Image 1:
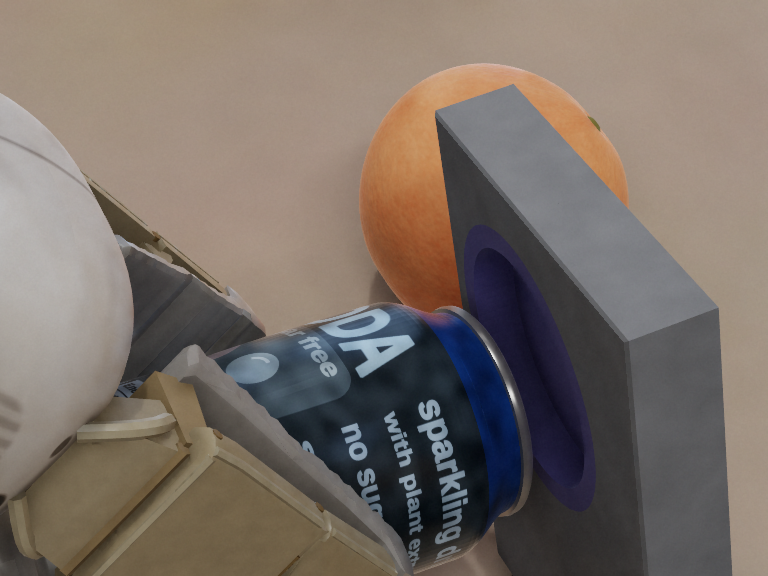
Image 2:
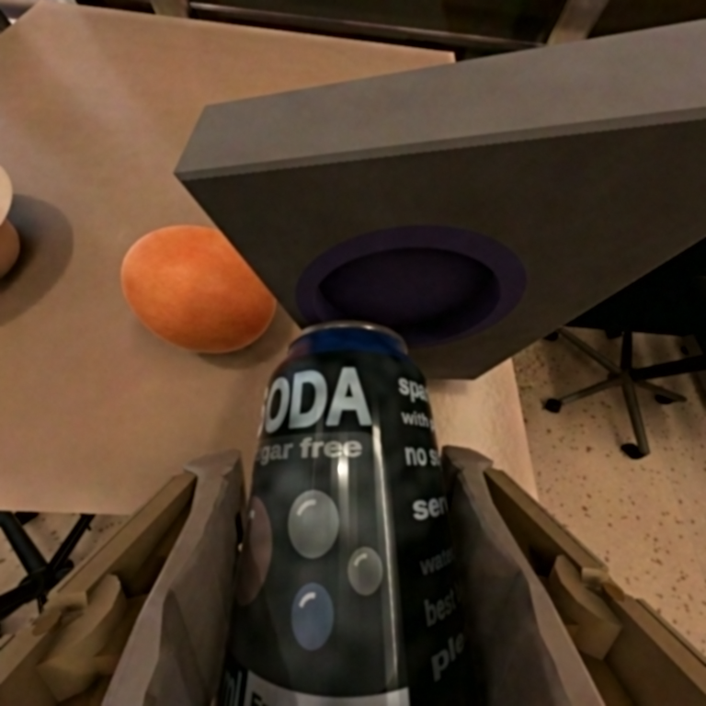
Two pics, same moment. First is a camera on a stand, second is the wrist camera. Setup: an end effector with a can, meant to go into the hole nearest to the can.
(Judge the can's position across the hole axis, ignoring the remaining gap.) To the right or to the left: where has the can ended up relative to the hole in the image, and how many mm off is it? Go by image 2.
To the left, 20.1 mm

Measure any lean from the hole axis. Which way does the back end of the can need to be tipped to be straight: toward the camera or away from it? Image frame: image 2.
The back end needs to be tipped away from the camera.

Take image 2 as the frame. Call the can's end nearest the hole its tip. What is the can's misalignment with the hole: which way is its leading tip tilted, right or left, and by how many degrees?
Left, 5 degrees

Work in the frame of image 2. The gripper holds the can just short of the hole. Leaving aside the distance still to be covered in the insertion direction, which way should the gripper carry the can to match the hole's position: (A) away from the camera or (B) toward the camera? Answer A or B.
B

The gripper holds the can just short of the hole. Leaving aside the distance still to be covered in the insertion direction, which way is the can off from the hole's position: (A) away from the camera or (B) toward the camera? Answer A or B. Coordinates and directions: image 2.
A
